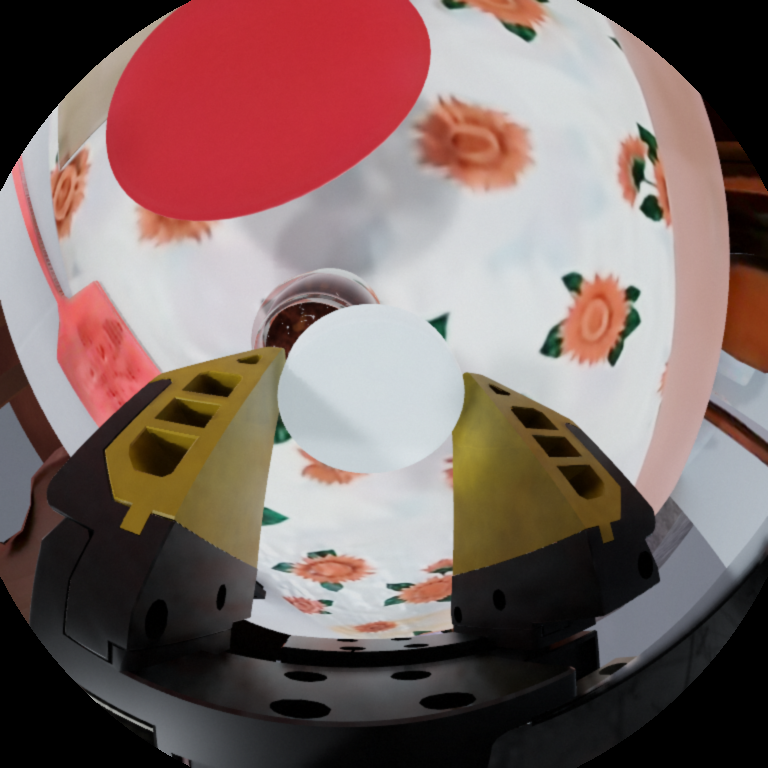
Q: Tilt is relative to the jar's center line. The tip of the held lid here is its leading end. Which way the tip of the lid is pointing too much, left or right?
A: It points too much to the left.
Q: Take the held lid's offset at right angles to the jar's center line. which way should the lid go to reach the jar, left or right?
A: left
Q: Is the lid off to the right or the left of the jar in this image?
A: The right
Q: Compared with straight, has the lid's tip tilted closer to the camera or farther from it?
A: Closer to the camera.
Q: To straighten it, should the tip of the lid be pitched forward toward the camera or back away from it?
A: The tip should be pitched back away from the camera.
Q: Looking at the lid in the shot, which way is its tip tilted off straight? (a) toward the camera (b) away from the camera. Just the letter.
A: a
